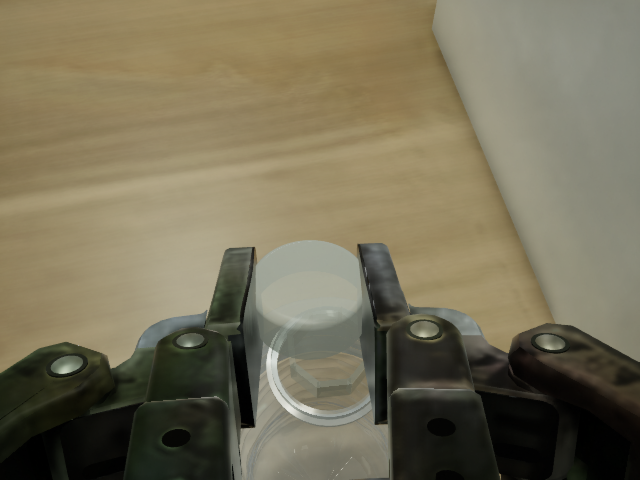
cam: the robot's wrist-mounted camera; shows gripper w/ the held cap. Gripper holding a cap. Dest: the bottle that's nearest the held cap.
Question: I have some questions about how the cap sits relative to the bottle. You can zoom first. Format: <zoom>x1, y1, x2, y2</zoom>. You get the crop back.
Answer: <zoom>210, 240, 420, 450</zoom>
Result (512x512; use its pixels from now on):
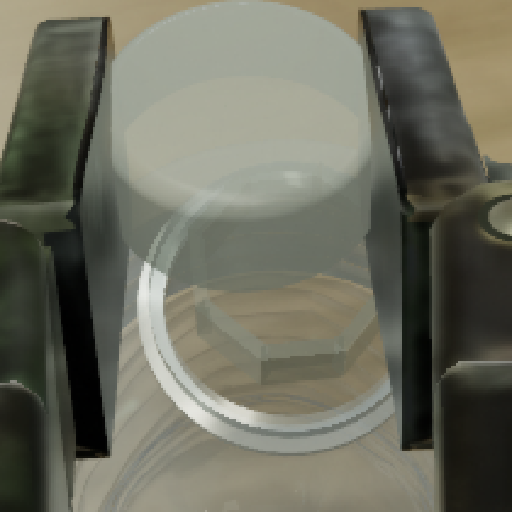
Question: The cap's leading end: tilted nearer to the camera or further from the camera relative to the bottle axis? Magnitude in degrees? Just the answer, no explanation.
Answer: nearer, 16.0°
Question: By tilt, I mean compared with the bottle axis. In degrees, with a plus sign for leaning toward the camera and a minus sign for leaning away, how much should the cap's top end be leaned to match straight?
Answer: +16.0°
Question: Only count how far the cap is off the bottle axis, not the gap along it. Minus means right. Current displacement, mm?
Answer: 4.5 mm
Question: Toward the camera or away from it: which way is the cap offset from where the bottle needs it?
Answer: Away
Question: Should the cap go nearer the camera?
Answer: Yes
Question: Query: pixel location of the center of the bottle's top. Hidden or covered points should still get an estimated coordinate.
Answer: (292, 258)
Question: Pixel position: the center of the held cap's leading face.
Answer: (244, 177)
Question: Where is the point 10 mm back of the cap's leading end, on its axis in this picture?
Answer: (240, 103)
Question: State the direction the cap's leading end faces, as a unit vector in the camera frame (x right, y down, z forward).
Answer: [0.03, 0.72, 0.70]
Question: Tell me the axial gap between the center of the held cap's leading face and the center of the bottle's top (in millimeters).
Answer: 7.4 mm
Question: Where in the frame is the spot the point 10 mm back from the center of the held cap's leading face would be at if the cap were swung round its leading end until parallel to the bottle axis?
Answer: (243, 130)
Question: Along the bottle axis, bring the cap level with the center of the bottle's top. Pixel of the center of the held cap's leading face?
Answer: (245, 209)
